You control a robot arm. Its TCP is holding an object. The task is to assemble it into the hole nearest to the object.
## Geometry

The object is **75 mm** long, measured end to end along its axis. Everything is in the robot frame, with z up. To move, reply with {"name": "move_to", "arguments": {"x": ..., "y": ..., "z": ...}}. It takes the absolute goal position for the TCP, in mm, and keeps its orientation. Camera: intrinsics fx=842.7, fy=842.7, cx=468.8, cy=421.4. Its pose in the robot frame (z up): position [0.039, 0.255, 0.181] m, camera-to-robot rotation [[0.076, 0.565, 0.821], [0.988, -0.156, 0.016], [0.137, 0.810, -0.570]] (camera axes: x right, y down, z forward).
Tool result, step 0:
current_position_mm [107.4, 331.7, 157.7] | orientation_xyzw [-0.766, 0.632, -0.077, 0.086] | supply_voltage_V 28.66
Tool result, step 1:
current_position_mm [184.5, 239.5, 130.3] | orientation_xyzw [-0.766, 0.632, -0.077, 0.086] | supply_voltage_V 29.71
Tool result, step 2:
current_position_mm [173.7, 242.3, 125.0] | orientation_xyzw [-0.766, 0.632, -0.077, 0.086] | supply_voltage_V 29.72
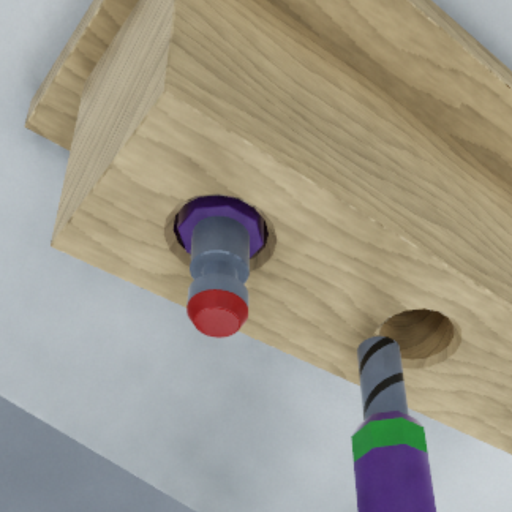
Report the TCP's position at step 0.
[107.4, 331.7, 157.7]

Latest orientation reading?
[-0.766, 0.632, -0.077, 0.086]

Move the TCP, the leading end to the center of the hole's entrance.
{"name": "move_to", "arguments": {"x": 177.5, "y": 250.6, "z": 123.5}}
